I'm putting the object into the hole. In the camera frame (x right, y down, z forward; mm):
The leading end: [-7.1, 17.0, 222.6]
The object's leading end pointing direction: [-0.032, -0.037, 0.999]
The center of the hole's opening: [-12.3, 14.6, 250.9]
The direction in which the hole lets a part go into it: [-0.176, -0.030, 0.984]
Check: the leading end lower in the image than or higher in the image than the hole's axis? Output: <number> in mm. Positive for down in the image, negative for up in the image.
1.5
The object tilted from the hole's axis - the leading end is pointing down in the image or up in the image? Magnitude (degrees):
0°
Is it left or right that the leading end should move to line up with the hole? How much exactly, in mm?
0.1 mm left
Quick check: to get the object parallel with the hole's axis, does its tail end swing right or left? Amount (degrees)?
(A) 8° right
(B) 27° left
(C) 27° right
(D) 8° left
A
